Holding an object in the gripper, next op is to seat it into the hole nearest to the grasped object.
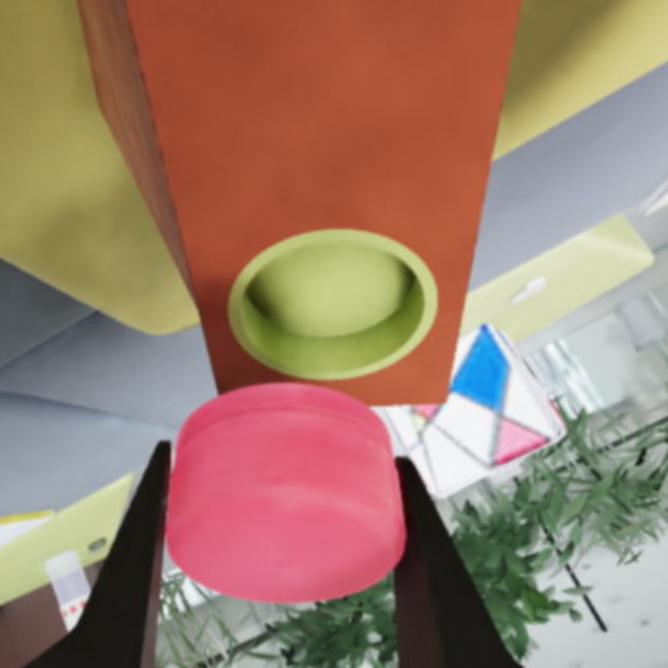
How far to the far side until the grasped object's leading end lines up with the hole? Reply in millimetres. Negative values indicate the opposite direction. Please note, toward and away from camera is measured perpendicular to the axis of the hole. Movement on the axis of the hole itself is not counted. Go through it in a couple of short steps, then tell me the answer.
Leading end at (282, 449), hole at (330, 313)
Gap along the axis ≈ 36.9 mm
Pushed straight in, it lands at (283, 284)
Its miss has a component of 31.2 px to the near side
Scale that way ≈ 3.87 px/mm
Offset = 31.2 / 3.87 = 8.1 mm
Answer: 8.1
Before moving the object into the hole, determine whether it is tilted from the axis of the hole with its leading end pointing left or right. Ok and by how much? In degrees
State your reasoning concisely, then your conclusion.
Leading end at (282, 449)
10 mm back along its center line: (283, 509)
If it were straight, that would be at (282, 509)
The difference has a component of 1.2 px right
At about 7.17 px/mm, that's 1.2 / 7.17 = 0.2 mm
Its rear end leans asin(0.2 / 10) = 1° that way, so its leading end points left
Answer: 1° left
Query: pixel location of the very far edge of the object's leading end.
(287, 503)
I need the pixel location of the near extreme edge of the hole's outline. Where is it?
(331, 240)
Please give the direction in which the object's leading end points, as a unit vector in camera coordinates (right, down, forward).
[0.03, -0.76, 0.65]
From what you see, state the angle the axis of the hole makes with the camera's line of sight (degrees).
44
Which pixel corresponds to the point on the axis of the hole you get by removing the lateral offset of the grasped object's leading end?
(341, 477)
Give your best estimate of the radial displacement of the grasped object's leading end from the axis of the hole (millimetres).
12.0
